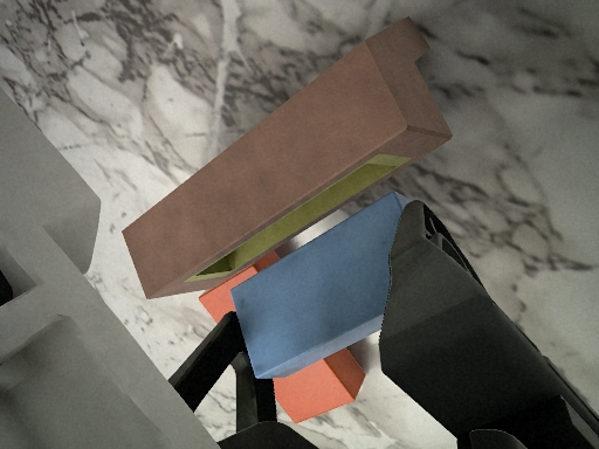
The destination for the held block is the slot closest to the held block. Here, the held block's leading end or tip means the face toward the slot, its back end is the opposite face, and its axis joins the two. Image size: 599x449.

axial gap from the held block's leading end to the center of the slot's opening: 0.005 m

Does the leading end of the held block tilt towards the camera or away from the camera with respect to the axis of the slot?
away

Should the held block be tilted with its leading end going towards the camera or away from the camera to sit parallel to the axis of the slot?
towards
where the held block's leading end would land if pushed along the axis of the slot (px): (312, 233)
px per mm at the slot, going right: 3.8
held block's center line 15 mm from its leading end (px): (335, 293)
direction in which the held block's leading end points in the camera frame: [-0.31, -0.86, 0.41]

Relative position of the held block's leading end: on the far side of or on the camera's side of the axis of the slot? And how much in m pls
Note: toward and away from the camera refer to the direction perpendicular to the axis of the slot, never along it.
0.021 m to the far side

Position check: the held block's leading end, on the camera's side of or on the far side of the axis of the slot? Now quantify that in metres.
0.021 m to the far side
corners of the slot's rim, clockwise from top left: (194, 276), (367, 163), (397, 166), (231, 270)
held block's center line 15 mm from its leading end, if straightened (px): (339, 293)
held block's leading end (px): (318, 247)

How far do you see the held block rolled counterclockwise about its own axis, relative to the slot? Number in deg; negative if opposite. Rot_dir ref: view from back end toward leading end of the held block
-6

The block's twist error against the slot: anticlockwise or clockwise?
The twist error is clockwise.
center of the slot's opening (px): (290, 224)
